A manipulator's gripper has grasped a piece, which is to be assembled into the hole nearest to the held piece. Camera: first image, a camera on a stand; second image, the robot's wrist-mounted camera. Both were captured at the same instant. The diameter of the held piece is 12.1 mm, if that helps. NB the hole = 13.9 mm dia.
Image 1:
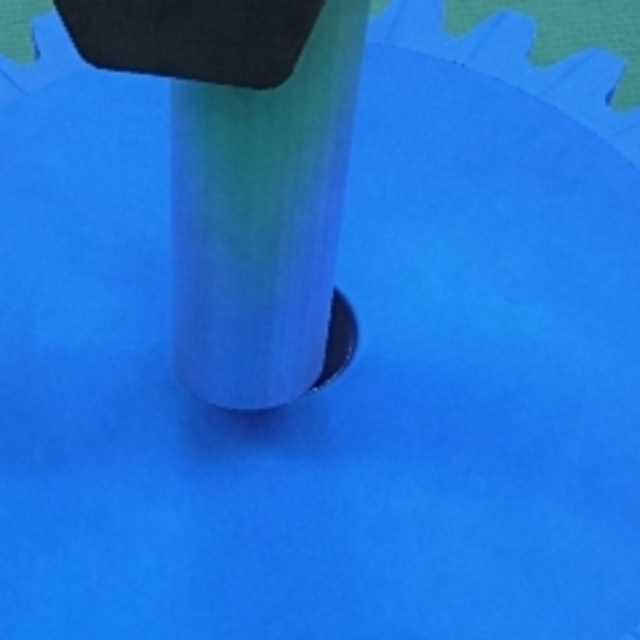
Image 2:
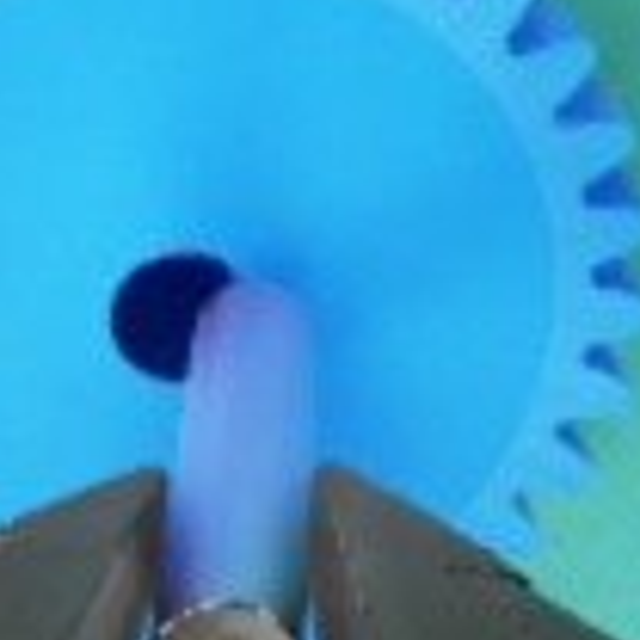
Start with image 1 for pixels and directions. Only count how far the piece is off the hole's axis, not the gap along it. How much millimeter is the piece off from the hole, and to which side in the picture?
2 mm to the left
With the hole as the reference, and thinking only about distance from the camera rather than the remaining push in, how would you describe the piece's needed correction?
Further from the camera
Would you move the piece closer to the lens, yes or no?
No
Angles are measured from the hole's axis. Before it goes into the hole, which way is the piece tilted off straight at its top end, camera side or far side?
Far side
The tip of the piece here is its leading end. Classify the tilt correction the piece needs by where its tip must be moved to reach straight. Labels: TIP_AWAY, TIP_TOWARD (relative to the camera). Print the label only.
TIP_AWAY
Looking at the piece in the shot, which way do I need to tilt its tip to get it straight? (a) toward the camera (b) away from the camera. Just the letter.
b
